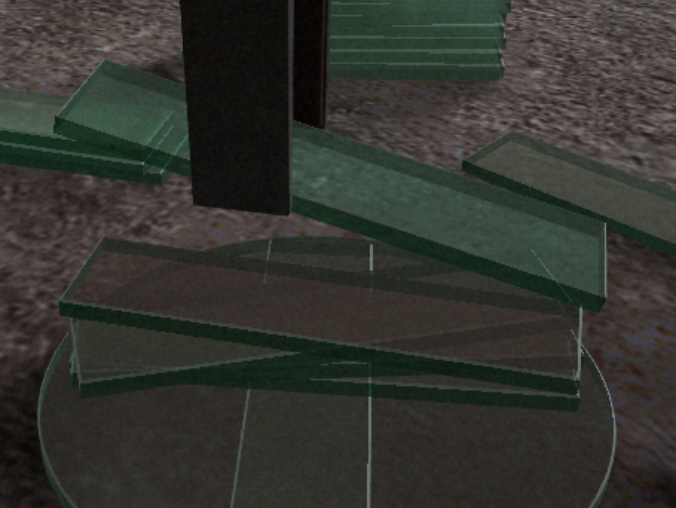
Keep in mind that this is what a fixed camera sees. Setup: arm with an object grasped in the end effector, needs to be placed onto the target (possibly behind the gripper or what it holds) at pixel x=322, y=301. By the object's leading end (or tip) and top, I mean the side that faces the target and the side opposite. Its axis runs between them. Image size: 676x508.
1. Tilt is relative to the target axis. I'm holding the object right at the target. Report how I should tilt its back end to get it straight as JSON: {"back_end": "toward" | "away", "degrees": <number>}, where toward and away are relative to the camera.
{"back_end": "away", "degrees": 3}
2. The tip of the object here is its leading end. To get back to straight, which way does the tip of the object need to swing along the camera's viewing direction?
Toward the camera
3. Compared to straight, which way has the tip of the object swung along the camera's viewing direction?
Away from the camera
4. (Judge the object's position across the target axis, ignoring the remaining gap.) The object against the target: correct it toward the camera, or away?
away
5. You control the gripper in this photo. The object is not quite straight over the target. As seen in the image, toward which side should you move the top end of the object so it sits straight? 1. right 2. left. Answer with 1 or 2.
2
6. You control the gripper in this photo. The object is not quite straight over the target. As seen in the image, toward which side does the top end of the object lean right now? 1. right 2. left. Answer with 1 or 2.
1
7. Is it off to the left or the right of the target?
right
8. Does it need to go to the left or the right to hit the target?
left
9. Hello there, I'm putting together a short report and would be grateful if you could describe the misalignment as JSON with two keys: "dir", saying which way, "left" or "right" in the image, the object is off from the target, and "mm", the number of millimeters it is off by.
{"dir": "right", "mm": 1.8}
